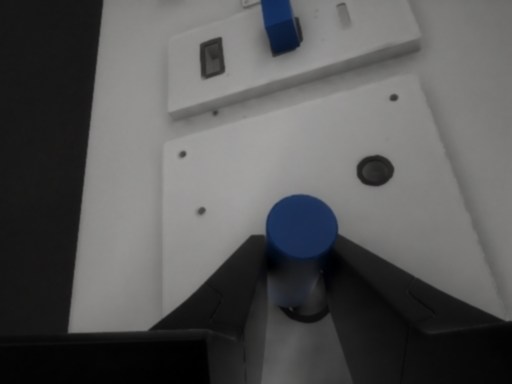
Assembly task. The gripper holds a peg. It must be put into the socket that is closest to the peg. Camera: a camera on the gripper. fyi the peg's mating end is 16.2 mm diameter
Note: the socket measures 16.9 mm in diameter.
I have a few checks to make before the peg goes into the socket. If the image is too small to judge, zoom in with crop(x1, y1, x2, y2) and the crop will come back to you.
crop(150, 170, 360, 380)
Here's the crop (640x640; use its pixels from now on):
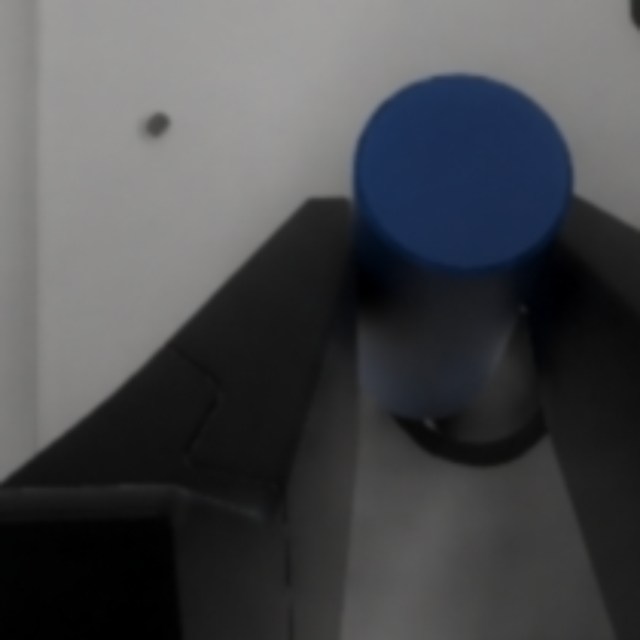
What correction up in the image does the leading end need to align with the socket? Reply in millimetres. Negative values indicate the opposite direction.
-1.4
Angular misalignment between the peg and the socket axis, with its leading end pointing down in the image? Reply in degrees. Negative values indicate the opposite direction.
3
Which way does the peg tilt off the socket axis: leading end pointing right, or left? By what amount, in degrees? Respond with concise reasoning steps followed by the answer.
Leading end at (421, 345)
30 mm back along its center line: (442, 255)
If it were straight, that would be at (342, 277)
The difference has a component of 96.6 px right
At about 11.05 px/mm, that's 96.6 / 11.05 = 8.7 mm
Its tail end leans asin(8.7 / 30) = 17° that way, so its leading end points left
Answer: left, 17°
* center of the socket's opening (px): (475, 363)
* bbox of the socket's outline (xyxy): [400, 287, 553, 443]
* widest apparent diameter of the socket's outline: 157 px
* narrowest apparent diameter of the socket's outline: 151 px
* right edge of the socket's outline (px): (553, 358)
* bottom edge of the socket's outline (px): (479, 443)
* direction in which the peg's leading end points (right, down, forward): [0.01, 0.47, 0.88]
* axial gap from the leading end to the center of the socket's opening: 4.2 mm
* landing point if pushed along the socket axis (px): (430, 353)
